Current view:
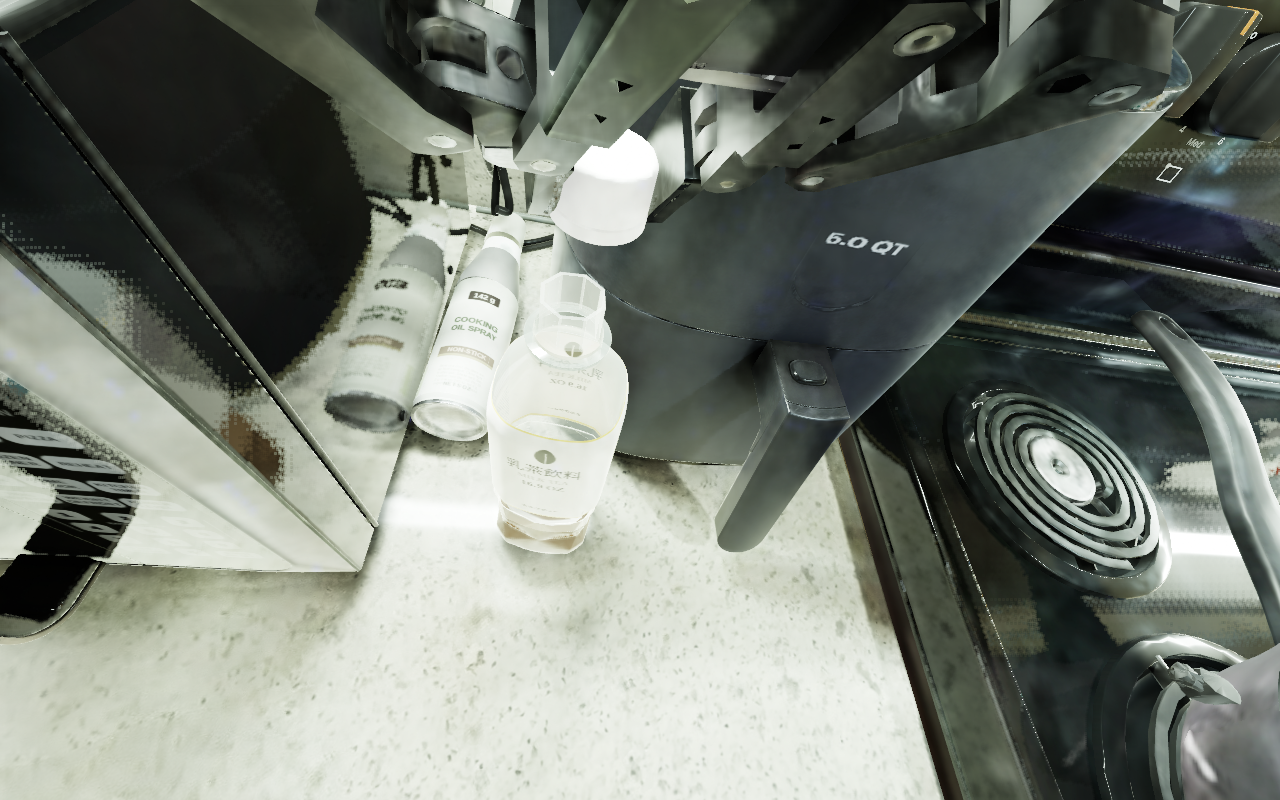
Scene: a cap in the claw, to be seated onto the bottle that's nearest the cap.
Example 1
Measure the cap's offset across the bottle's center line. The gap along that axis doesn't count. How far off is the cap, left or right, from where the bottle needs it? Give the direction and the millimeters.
4 mm right
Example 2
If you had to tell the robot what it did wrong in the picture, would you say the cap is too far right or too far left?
I'd say it's too far right.
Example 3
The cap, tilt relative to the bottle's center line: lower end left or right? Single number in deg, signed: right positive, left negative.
-1
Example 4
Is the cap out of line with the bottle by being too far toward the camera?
No
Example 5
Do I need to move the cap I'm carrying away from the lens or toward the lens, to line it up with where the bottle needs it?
I need to move it toward the lens.
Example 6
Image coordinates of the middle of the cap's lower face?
(597, 213)
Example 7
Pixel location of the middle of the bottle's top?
(573, 295)
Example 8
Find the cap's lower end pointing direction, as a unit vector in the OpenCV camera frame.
[-0.23, 0.54, 0.81]
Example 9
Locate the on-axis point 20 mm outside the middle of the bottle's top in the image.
(579, 248)
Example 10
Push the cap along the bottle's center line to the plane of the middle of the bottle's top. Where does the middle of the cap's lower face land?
(585, 289)
